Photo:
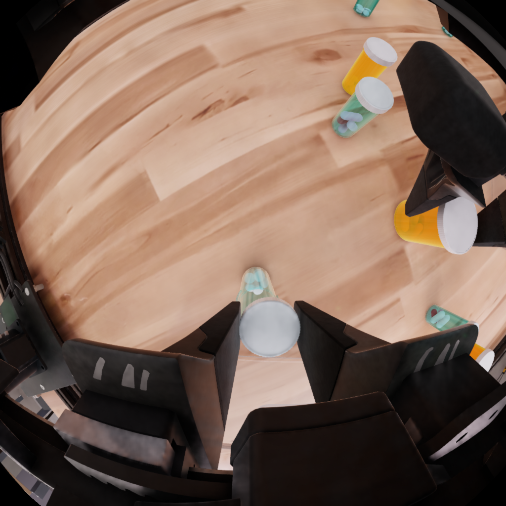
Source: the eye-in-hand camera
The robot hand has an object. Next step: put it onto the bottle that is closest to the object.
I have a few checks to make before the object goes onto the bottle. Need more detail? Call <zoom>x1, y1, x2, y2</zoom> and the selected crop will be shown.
<zoom>210, 260, 320, 370</zoom>
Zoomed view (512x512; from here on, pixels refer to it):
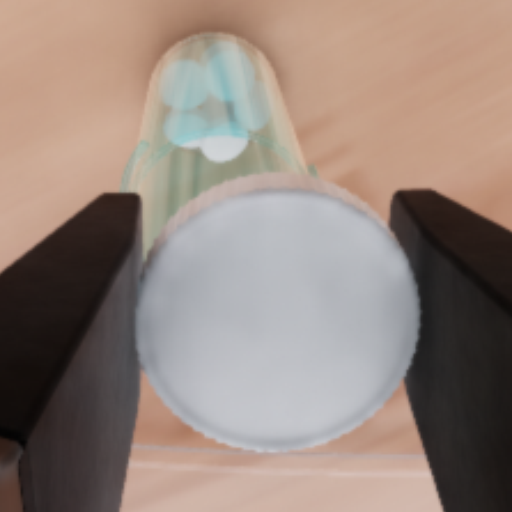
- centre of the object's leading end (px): [274, 303]
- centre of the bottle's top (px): [221, 221]
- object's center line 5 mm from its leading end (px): [277, 321]
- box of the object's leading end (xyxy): [137, 171, 410, 424]
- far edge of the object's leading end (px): [287, 424]
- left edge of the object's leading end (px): [137, 317]
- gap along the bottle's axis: 24.0 mm
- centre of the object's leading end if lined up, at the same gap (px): [227, 310]
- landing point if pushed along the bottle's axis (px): [260, 215]
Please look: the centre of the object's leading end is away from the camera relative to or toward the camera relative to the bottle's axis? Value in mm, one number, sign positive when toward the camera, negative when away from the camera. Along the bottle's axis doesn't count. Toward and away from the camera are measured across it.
0.2
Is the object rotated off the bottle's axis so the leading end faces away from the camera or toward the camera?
away
